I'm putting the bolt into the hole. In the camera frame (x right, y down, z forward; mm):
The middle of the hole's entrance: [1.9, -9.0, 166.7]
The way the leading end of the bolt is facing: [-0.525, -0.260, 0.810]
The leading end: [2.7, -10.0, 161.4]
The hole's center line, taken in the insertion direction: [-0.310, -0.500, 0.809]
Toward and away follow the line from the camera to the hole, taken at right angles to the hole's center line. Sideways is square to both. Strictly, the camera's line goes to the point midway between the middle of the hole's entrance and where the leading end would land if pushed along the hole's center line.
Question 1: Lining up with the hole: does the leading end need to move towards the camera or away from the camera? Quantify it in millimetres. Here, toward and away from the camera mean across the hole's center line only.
3.4 mm away
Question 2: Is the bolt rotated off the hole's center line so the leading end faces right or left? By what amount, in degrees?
18 degrees left
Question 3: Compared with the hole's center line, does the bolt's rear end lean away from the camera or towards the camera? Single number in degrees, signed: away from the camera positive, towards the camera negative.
-3
